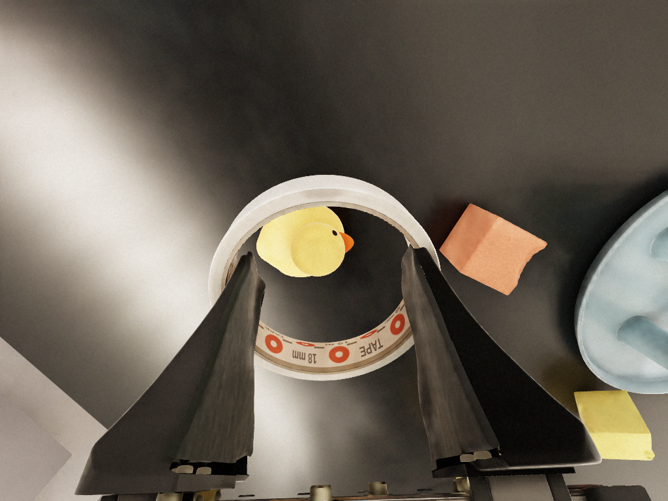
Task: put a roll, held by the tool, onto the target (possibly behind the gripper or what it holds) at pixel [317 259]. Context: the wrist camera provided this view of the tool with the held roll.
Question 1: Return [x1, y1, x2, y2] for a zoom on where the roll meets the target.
[190, 120, 490, 420]
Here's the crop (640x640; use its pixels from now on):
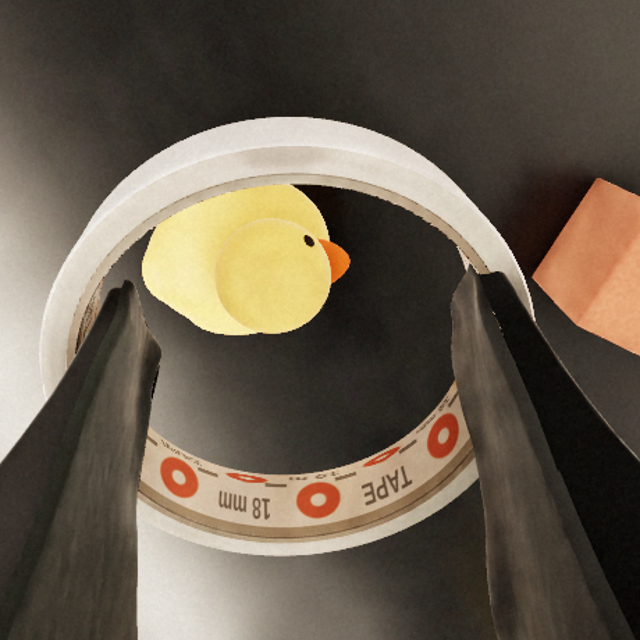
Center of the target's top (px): (272, 297)
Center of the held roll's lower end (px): (290, 334)
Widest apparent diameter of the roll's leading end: 437 px
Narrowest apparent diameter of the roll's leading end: 375 px
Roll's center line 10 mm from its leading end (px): (293, 361)
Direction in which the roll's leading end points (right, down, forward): [-0.08, -0.45, 0.89]
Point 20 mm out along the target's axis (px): (272, 337)
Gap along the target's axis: 0.014 m
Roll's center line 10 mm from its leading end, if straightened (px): (291, 357)
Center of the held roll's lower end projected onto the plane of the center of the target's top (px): (288, 306)
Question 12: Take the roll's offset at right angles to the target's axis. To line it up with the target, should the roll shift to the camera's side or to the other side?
the camera's side
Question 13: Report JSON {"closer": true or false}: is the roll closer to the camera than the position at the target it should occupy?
{"closer": false}
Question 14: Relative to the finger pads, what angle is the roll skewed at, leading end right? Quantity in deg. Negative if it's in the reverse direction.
-4
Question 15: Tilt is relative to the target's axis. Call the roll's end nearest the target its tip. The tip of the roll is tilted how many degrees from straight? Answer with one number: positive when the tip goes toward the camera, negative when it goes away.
+6°
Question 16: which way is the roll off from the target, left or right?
right
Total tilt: 6°
